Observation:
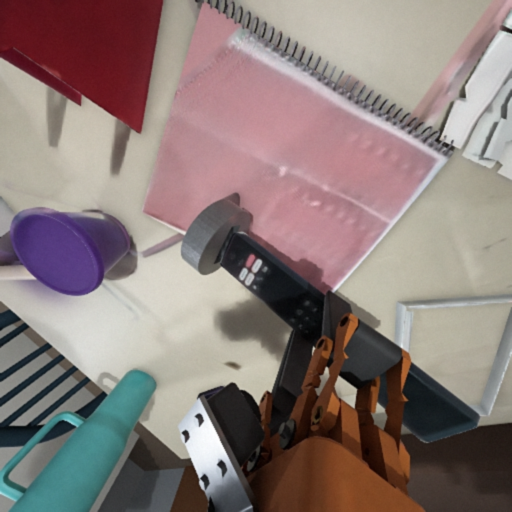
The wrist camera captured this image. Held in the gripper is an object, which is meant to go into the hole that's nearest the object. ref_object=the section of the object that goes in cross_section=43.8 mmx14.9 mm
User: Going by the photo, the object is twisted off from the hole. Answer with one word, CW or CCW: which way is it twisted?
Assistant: CCW
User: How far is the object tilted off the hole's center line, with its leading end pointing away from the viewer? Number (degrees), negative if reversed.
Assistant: +3
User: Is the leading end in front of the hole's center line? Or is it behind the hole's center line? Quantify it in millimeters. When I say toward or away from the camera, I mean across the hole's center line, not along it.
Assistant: Unclear from this view: somewhere between 3.0 mm in front and 10.0 mm behind. A closer look or another angle would help.
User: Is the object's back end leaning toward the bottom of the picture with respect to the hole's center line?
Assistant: Yes
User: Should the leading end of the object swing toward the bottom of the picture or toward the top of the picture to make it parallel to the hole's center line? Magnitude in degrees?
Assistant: 2° down
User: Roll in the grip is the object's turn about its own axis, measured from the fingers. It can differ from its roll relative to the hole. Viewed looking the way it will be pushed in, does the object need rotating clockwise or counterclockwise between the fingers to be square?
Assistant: clockwise
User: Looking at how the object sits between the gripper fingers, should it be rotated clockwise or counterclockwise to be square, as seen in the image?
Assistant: Clockwise
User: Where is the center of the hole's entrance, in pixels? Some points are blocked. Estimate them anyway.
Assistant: (226, 244)
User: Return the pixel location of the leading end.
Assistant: (229, 247)
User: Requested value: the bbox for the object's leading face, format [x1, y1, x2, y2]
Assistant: [219, 231, 238, 263]
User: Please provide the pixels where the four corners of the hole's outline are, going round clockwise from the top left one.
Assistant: (231, 226), (241, 224), (222, 260), (212, 265)
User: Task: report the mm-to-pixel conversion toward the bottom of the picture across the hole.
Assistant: 1.0
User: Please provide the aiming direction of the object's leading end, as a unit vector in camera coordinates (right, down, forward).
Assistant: [-0.75, -0.60, 0.27]
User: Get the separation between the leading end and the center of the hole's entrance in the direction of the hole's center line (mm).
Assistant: 3.9
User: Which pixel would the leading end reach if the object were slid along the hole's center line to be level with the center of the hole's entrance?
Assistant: (226, 244)
